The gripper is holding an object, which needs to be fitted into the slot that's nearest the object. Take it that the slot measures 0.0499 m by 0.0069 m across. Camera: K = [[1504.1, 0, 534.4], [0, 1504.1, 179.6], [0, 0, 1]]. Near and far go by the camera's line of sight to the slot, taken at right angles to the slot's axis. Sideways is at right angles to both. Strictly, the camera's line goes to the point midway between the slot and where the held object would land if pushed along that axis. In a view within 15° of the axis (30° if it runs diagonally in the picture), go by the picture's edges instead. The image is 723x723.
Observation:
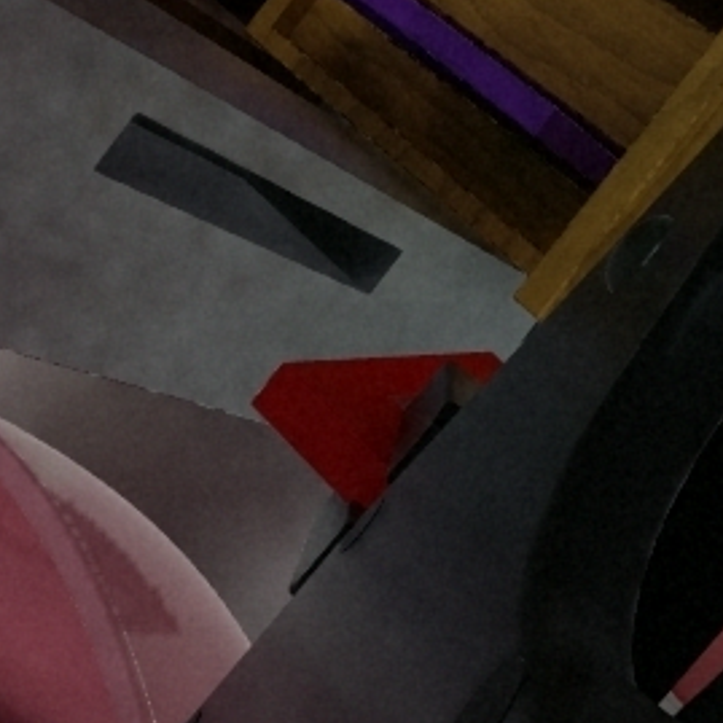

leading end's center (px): [386, 372]
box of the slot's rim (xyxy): [91, 111, 403, 295]
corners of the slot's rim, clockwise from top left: [136, 111], [403, 250], [369, 295], [91, 170]
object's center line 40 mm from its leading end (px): [684, 661]
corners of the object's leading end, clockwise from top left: [281, 359], [490, 349], [464, 382], [247, 404]
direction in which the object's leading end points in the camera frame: [-0.71, -0.62, 0.32]
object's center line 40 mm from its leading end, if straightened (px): [673, 650]
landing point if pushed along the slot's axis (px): [258, 248]
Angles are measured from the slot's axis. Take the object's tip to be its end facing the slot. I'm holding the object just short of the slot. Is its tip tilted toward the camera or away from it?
Toward the camera.
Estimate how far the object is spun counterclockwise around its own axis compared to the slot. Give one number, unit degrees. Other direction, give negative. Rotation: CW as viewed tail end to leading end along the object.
+7
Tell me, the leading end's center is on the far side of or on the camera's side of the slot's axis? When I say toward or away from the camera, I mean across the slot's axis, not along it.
far side
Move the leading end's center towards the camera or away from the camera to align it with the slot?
towards
